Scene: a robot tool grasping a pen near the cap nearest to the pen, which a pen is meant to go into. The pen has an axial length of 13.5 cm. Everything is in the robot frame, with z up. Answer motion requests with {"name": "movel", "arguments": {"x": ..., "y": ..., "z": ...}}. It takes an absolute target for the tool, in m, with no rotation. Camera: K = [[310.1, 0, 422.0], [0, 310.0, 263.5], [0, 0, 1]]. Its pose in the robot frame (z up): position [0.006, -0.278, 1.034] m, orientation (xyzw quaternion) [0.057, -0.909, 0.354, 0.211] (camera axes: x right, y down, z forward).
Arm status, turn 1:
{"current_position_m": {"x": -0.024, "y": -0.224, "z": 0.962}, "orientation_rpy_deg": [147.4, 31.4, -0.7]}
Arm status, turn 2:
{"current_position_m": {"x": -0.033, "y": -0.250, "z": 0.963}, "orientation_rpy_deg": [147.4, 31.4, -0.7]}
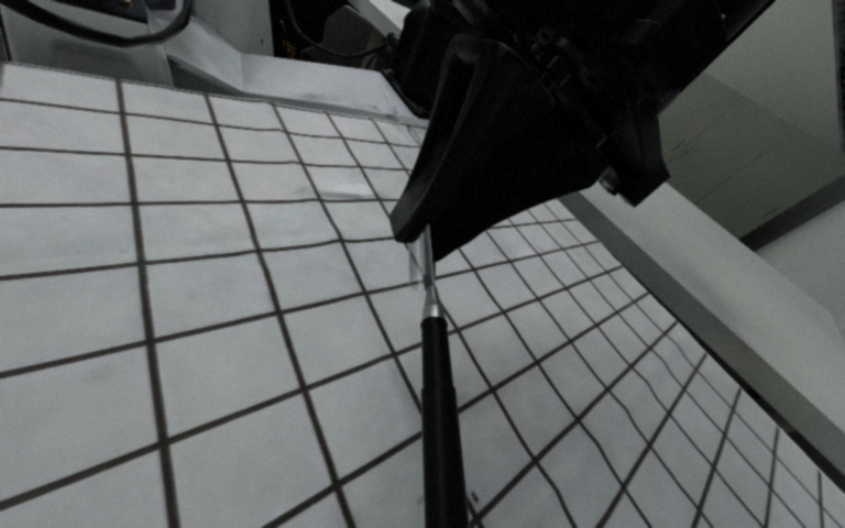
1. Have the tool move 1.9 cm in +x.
{"name": "movel", "arguments": {"x": -0.014, "y": -0.250, "z": 0.963}}
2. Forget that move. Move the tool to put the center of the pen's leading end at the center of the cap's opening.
{"name": "movel", "arguments": {"x": -0.032, "y": -0.257, "z": 0.957}}
